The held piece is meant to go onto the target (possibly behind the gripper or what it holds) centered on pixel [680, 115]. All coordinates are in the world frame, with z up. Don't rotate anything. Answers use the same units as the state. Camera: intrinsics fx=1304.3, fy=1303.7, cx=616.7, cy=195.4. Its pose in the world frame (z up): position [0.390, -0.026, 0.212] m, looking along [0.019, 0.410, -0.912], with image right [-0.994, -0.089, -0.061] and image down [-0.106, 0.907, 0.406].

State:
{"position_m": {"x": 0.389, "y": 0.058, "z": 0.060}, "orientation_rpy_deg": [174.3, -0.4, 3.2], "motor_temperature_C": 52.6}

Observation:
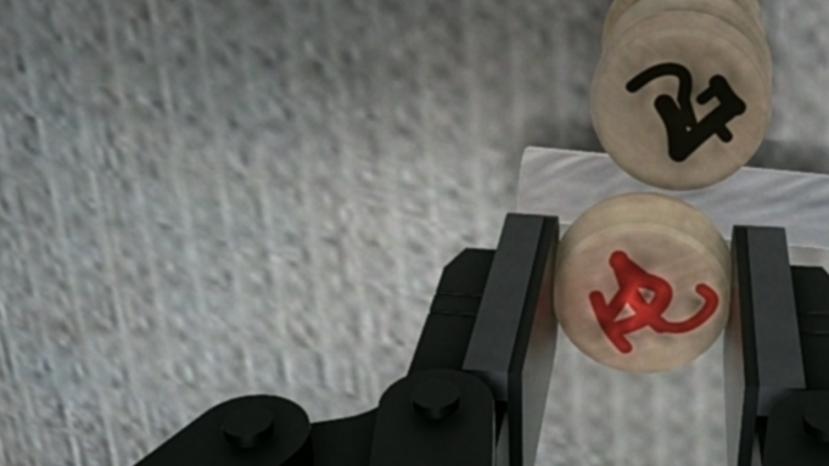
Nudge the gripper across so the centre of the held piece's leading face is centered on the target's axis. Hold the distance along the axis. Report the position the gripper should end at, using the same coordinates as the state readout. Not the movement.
{"x": 0.386, "y": 0.037, "z": 0.060}
